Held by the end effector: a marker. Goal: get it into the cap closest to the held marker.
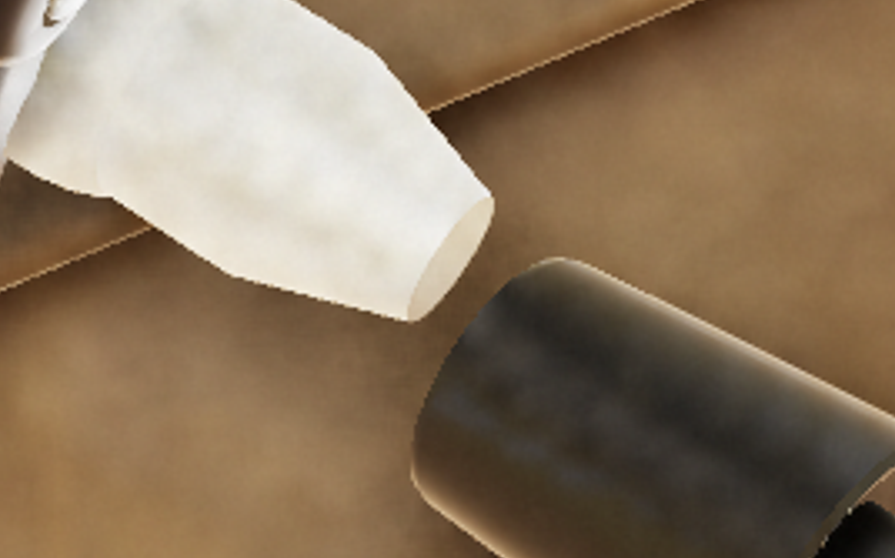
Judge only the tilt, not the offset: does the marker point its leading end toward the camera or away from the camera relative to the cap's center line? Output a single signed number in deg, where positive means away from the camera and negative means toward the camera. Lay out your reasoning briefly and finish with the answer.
Leading end at (450,259)
20 mm back along its center line: (155,69)
If it were straight, that would be at (171,92)
The difference has a component of 31.4 px toward the camera
At about 8.44 px/mm, that's 31.4 / 8.44 = 3.7 mm
Its tail end leans asin(3.7 / 20) = 11° that way, so its leading end points away from the camera
So: 11
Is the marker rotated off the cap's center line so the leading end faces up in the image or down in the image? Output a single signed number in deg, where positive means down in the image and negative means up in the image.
2
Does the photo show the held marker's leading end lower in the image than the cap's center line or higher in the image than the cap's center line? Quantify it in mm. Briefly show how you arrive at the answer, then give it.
Leading end at (450,259), cap at (500,380)
Gap along the axis ≈ 5.1 mm
Pushed straight in, it lands at (524,304)
Its miss has a component of 77.9 px up in the image
Scale that way ≈ 18.7 px/mm
Offset = 77.9 / 18.7 = 4.2 mm
So: 4.2 mm higher
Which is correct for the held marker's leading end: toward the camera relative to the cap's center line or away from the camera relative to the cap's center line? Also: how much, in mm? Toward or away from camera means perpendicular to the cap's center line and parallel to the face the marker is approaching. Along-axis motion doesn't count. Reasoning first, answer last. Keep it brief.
Leading end at (450,259), cap at (500,380)
Gap along the axis ≈ 5.1 mm
Pushed straight in, it lands at (524,304)
Its miss has a component of 20.6 px toward the camera
Scale that way ≈ 7.17 px/mm
Offset = 20.6 / 7.17 = 2.9 mm
So: 2.9 mm toward
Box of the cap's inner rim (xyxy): [414, 262, 585, 496]
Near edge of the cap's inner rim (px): (454,353)
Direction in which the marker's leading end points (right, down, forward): [0.77, 0.55, -0.32]
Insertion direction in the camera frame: [0.70, 0.51, -0.49]
